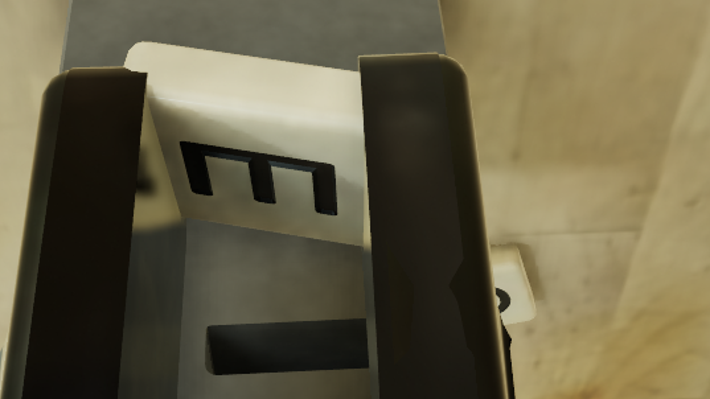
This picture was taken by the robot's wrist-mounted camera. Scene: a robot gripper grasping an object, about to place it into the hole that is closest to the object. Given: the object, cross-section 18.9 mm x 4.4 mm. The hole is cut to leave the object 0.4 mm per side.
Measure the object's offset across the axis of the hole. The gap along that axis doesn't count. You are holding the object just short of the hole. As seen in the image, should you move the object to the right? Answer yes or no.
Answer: Yes
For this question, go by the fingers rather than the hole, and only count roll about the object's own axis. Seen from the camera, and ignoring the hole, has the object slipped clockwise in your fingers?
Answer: Yes
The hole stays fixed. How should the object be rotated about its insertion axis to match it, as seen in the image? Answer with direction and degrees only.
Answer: counterclockwise 13 degrees
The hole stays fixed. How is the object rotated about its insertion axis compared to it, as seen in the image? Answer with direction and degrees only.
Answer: clockwise 13 degrees
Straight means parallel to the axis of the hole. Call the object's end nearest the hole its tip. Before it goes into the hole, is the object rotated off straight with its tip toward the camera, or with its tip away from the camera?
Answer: It's rotated with its tip away from the camera.
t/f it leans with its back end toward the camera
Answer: true
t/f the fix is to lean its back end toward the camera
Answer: false
